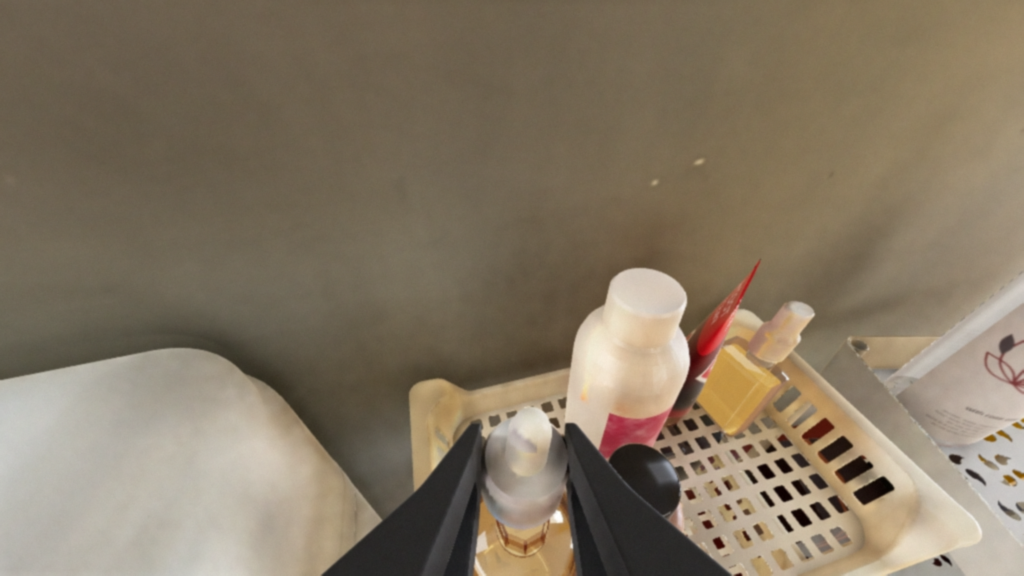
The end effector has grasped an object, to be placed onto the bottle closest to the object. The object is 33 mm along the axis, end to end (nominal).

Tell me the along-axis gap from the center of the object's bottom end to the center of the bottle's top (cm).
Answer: 3.22

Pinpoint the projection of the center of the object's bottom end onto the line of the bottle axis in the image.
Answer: (522, 475)

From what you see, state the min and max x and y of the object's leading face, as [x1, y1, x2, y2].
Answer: [480, 440, 563, 529]

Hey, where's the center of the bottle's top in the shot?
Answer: (522, 511)

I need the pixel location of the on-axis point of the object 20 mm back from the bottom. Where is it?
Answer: (522, 451)

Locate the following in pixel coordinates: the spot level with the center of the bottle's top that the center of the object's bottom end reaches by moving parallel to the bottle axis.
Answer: (522, 517)

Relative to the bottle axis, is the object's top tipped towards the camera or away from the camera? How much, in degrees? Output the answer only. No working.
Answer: 1° towards

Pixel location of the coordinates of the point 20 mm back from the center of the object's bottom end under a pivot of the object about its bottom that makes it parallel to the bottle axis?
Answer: (521, 450)

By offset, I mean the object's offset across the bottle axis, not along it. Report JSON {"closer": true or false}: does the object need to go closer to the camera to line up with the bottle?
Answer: {"closer": false}

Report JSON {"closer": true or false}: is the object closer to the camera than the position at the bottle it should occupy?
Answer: {"closer": true}

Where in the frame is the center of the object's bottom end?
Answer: (522, 481)

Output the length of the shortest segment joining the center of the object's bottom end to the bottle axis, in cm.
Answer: 0.17
